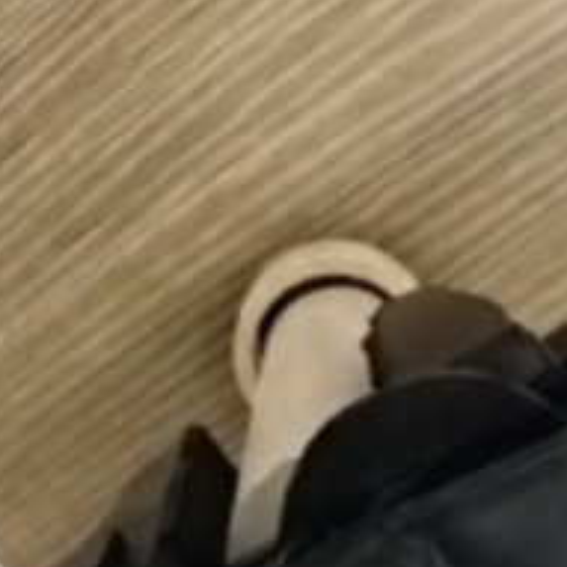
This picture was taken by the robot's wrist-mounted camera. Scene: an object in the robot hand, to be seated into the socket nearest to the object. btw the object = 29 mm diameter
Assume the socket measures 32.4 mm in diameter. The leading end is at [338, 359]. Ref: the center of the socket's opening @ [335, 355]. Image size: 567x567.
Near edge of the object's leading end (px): [337, 286]
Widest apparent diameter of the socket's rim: 165 px
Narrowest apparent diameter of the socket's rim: 155 px
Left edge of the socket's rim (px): [252, 356]
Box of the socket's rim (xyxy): [252, 275, 417, 431]
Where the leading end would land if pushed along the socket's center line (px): [338, 356]
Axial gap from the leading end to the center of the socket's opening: 0.002 m
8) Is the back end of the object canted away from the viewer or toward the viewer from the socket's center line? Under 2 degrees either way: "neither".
Toward
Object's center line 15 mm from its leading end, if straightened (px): [339, 385]
